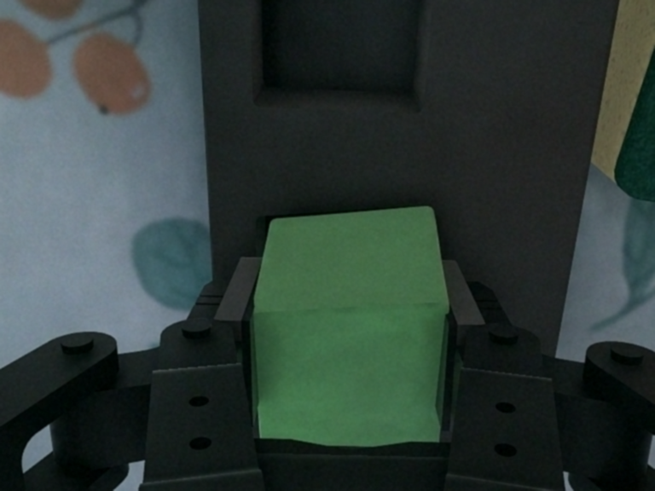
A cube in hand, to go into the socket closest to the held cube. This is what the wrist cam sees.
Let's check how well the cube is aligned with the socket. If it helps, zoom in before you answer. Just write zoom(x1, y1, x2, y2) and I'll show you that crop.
zoom(170, 130, 510, 470)
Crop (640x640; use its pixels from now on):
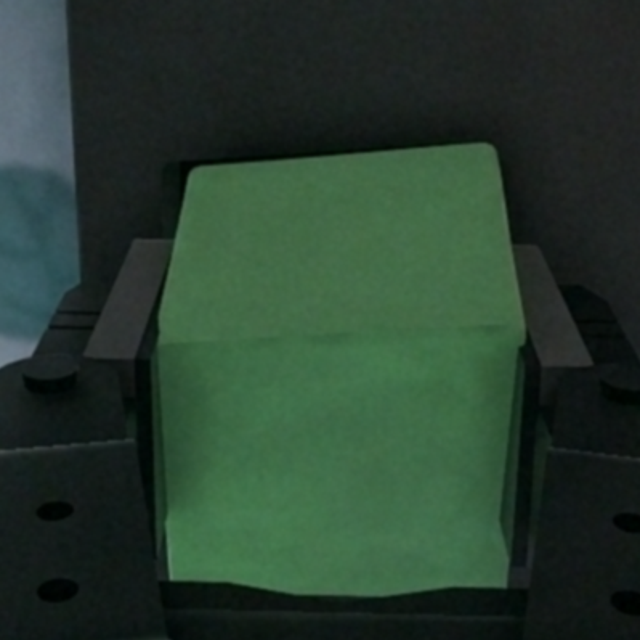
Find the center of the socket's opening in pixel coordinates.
(309, 278)
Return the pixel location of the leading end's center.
(340, 271)
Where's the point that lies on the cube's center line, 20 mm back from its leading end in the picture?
(341, 363)
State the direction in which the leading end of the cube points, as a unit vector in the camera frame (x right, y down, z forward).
[0.02, -0.49, 0.87]
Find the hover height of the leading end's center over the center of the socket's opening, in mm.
3
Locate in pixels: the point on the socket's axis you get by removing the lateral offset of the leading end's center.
(309, 288)
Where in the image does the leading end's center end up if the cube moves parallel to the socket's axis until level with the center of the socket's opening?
(339, 261)
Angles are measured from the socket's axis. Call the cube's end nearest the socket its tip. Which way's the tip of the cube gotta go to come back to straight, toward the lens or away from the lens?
Away
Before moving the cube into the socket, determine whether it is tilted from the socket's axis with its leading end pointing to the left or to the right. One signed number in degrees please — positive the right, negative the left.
+1
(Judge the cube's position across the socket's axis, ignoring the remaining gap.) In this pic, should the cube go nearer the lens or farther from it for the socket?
Farther
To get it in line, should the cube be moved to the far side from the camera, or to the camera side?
To the far side from the camera, 2 mm.
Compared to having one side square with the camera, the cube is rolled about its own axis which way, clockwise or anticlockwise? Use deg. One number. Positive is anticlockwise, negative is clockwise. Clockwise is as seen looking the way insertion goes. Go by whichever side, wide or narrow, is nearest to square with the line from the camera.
-1
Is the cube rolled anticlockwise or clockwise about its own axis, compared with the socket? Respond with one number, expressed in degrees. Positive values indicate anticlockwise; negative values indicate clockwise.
+1
